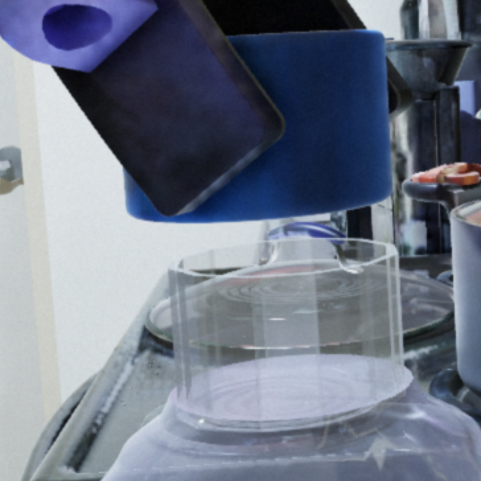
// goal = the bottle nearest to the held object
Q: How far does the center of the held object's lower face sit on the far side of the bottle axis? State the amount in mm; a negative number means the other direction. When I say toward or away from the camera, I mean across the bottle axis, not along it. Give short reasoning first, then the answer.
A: Leading end at [261, 206], bottle at [283, 256]
Gap along the axis ≈ 7.6 mm
Pushed straight on, it lands at [264, 254]
Its miss has a component of 3.1 px farther from the camera
Scale that way ≈ 1.0 px/mm
Offset = 3.1 / 1.0 = 3.1 mm
=> 3.1
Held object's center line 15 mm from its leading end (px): [255, 111]
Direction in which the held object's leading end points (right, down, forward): [0.05, 0.99, 0.11]
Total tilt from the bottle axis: 1°
